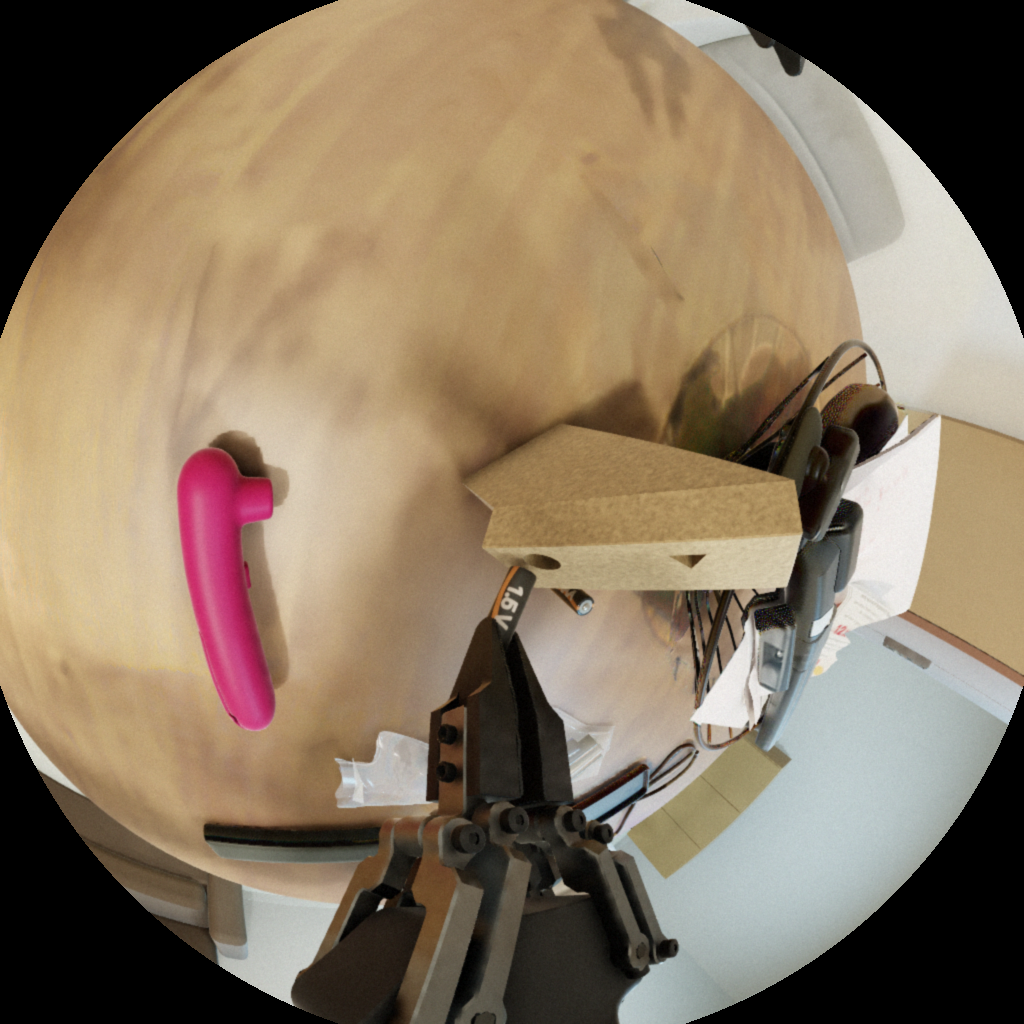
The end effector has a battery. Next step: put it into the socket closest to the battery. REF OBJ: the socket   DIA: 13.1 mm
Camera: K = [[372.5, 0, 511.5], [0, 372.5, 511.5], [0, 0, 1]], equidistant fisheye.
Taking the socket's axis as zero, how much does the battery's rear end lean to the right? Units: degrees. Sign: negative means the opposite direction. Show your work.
Leading end at (523, 571)
20 mm back along its center line: (501, 623)
If it were straight, that would be at (509, 626)
The difference has a component of 9.2 px to the left
At about 3.0 px/mm, that's 9.2 / 3.0 = 3.1 mm
Its rear end leans asin(3.1 / 20) = 9° that way, so its leading end points to the right
Answer: -9
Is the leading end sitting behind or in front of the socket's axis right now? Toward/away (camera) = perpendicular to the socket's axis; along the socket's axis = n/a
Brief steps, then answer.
Leading end at (523, 571), socket at (542, 562)
Gap along the axis ≈ 2.9 mm
Pushed straight in, it lands at (525, 563)
Its miss has a component of 5.3 px away from the viewer
Scale that way ≈ 1.0 px/mm
Offset = 5.3 / 1.0 = 5.3 mm
Answer: Behind
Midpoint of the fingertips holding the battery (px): (496, 620)
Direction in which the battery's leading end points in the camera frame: [0.39, -0.81, 0.43]
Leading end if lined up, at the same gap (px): (540, 570)
